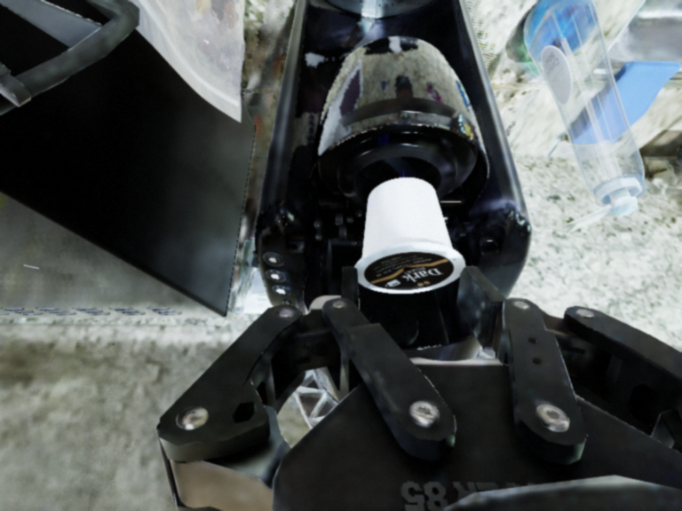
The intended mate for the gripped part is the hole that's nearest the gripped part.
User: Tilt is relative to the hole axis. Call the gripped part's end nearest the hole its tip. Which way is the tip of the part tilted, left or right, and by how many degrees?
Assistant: Left, 2 degrees
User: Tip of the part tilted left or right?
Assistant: Left
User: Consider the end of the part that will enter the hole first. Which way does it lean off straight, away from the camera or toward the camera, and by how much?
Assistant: Away from the camera, 5°
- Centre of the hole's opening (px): [396, 184]
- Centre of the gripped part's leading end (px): [401, 200]
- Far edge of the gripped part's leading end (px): [402, 219]
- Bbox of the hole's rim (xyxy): [353, 156, 440, 207]
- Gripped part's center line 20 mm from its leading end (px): [404, 231]
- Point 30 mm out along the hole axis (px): [399, 234]
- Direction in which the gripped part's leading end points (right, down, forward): [0.00, -0.88, 0.47]
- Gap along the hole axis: 9.8 mm
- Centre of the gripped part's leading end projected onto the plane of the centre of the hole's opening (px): [400, 184]
